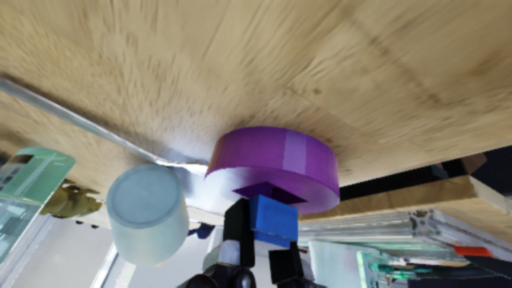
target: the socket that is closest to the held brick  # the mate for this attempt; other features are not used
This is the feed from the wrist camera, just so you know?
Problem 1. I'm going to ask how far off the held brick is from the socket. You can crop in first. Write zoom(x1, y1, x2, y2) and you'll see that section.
zoom(210, 140, 340, 270)
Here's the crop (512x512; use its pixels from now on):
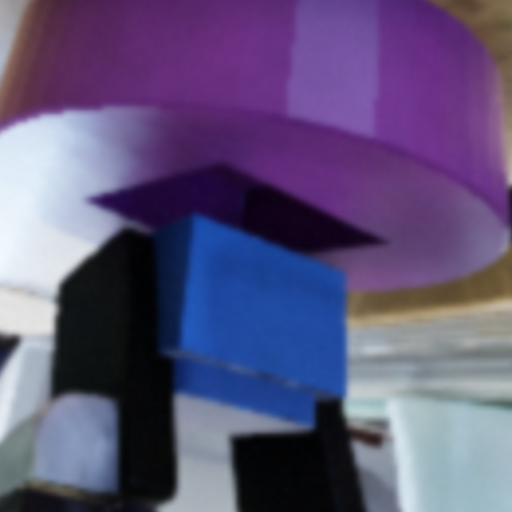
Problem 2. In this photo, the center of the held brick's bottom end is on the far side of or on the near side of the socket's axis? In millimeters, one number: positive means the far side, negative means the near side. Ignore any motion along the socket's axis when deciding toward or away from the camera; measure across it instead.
12.0
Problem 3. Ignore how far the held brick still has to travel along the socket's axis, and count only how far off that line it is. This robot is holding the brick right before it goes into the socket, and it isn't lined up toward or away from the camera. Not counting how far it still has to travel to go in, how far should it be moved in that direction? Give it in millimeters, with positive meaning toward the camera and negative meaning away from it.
+12.0 mm
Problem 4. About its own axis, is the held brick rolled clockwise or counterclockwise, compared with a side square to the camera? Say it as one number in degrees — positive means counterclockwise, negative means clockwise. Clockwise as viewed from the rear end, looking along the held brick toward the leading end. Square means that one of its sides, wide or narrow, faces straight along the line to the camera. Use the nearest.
-36
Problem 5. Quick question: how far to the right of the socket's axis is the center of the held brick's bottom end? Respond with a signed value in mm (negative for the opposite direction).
-1.7
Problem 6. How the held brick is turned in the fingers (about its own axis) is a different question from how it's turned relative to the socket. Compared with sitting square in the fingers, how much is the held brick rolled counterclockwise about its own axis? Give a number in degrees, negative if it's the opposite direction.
2
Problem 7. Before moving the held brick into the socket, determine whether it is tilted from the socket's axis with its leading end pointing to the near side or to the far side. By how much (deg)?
far side, 5°
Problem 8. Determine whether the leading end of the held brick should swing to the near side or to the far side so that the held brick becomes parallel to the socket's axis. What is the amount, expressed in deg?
near side, 5°
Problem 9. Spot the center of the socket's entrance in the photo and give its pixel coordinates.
[230, 220]
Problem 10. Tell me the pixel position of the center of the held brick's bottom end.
[213, 263]
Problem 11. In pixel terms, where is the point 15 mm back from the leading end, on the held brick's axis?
[205, 356]
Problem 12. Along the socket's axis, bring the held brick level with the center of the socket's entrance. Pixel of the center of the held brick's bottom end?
[217, 239]
